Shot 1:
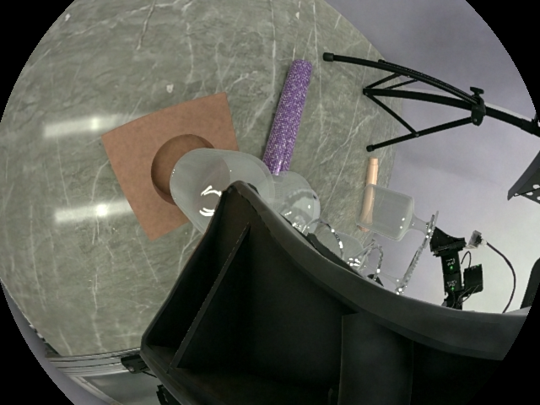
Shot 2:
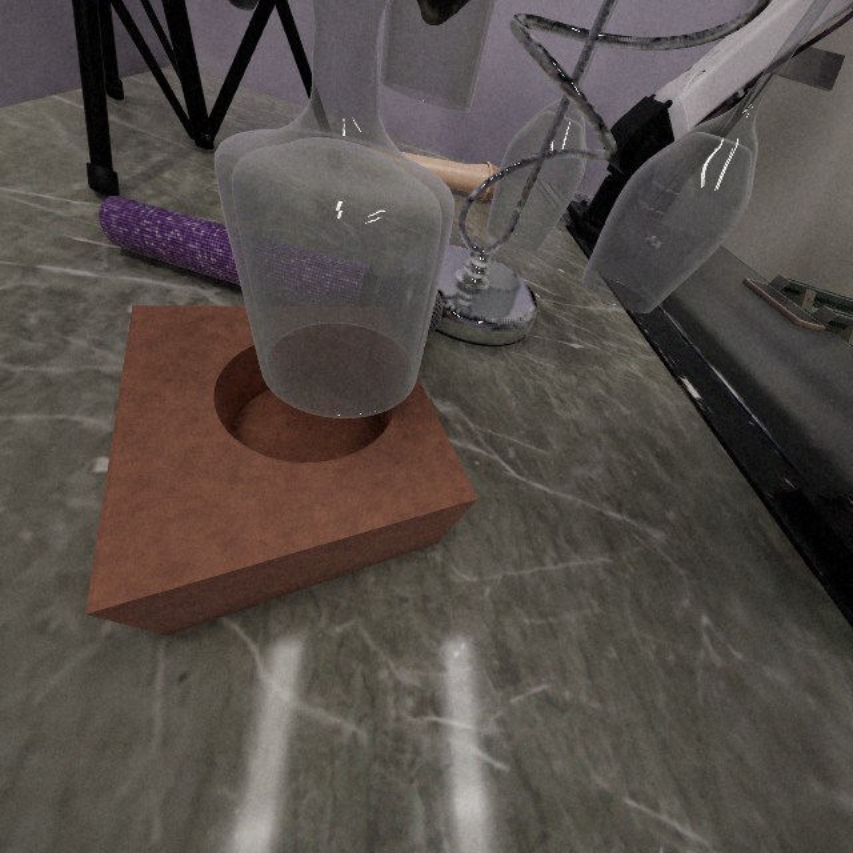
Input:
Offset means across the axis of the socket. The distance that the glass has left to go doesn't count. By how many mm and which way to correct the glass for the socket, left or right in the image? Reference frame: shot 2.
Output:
12.8 mm left

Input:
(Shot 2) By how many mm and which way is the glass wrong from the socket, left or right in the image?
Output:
12.8 mm right

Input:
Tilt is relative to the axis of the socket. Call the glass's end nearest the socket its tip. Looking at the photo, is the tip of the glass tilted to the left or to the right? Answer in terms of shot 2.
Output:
To the right.

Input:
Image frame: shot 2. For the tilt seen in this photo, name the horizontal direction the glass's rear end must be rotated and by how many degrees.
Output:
Right, 3°

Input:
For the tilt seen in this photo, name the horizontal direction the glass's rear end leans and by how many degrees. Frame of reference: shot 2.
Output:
Left, 3°

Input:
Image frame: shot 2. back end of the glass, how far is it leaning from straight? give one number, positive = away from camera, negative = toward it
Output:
+4°

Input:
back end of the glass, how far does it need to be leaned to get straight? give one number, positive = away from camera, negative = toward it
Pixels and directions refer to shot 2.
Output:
-4°

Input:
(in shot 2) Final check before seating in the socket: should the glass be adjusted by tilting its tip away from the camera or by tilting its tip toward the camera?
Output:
It should be adjusted by tilting its tip 4° away from the camera.

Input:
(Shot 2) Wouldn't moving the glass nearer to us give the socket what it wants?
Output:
Yes
